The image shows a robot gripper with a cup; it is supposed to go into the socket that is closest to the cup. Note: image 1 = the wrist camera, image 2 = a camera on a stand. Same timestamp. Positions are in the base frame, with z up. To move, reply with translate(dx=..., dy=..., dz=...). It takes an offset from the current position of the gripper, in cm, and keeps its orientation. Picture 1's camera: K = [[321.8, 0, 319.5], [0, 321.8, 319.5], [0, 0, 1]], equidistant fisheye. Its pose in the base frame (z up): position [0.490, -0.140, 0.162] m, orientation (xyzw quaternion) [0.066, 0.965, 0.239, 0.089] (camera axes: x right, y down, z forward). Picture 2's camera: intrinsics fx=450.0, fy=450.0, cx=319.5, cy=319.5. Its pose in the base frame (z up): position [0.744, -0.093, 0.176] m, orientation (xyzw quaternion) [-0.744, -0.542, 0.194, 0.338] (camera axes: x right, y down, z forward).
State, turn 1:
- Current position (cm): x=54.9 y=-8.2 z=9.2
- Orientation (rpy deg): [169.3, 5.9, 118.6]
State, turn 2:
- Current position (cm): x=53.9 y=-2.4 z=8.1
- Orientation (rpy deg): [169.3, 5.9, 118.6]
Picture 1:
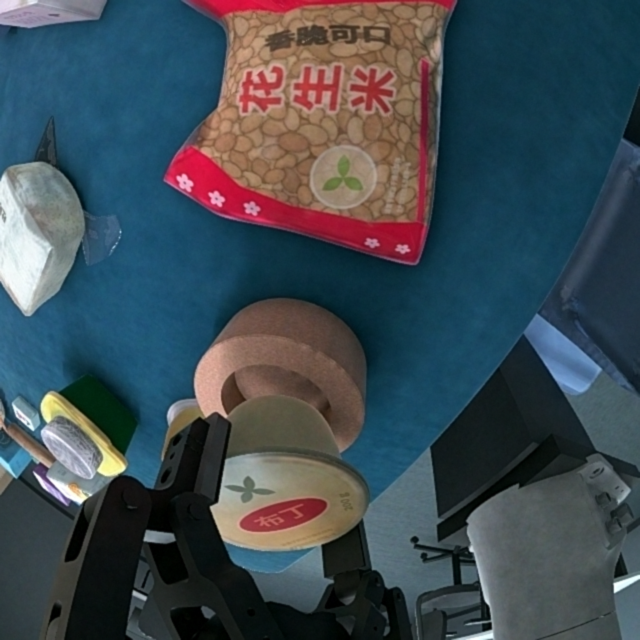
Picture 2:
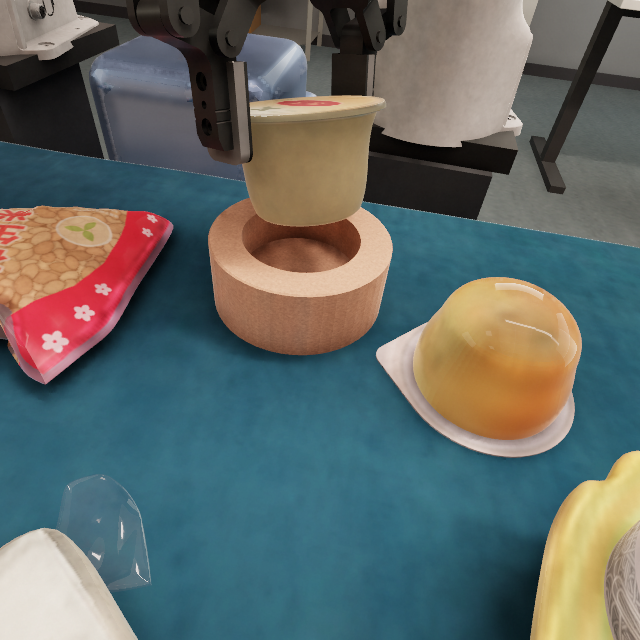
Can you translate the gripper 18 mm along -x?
translate(dx=-1.8, dy=0.0, dz=0.0)
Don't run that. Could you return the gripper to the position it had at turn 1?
translate(dx=1.0, dy=-5.8, dz=1.1)
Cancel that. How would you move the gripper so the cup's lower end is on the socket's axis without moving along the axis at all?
translate(dx=0.3, dy=-0.4, dz=0.0)
